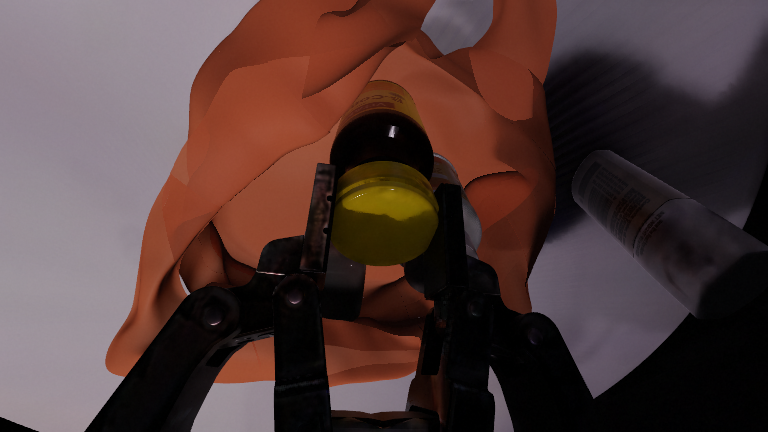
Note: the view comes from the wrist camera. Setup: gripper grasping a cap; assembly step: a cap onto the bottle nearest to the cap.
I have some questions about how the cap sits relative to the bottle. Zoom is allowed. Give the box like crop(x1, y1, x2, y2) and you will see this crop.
crop(290, 100, 460, 270)
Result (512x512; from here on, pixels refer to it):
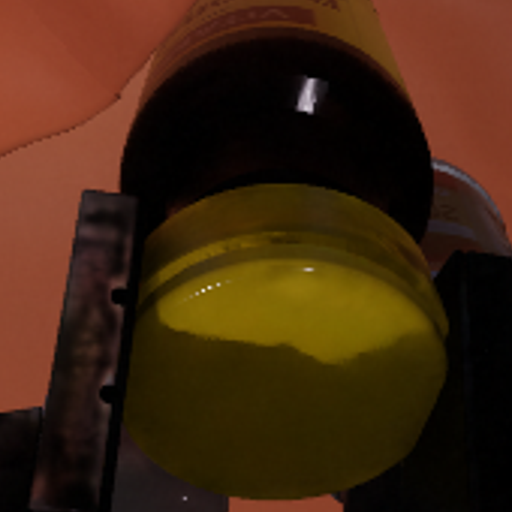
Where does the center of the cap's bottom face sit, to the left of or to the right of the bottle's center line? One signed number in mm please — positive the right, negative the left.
0
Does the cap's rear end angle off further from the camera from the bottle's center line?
yes
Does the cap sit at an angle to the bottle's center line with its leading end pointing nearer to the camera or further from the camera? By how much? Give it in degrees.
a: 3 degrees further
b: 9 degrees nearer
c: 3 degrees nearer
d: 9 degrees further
b
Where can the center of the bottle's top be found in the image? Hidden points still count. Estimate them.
[279, 278]
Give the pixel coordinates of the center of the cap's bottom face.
[277, 318]
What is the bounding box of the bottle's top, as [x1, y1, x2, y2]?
[162, 168, 396, 374]
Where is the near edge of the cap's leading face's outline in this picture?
[274, 183]
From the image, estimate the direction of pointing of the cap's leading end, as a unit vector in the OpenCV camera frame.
[-0.05, -0.67, 0.74]
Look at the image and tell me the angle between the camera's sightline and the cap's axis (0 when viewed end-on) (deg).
40 degrees
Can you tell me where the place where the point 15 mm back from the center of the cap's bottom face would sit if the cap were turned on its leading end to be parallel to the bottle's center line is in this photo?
[279, 387]
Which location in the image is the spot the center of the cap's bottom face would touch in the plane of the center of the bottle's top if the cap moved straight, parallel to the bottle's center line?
[276, 280]
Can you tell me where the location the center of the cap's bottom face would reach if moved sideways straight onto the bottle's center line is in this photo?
[280, 316]
